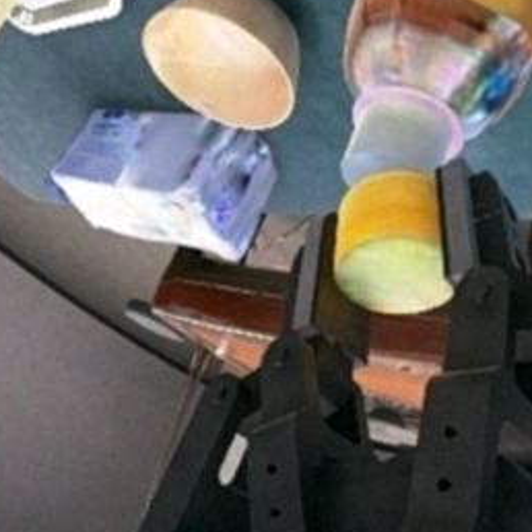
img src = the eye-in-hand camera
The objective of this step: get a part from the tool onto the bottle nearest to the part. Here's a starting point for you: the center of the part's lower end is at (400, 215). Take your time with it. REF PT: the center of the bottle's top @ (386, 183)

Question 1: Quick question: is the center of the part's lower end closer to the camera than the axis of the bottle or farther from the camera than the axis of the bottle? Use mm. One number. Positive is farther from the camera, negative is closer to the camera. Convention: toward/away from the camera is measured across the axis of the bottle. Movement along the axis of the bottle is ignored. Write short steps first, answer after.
Leading end at (400, 215), bottle at (386, 183)
Gap along the axis ≈ 10.3 mm
Pushed straight on, it lands at (411, 183)
Its miss has a component of 7.4 px closer to the camera
Scale that way ≈ 1.87 px/mm
Offset = 7.4 / 1.87 = 4.0 mm
Answer: -4.0

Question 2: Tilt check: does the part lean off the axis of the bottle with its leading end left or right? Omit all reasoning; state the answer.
Left

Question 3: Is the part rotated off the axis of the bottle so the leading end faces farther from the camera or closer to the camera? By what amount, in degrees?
18° farther
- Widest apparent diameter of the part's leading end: 122 px
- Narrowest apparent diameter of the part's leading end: 85 px
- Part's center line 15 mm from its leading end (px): (400, 260)
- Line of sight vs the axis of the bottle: 60°
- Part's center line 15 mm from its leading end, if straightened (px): (384, 266)
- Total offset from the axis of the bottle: 7.6 mm
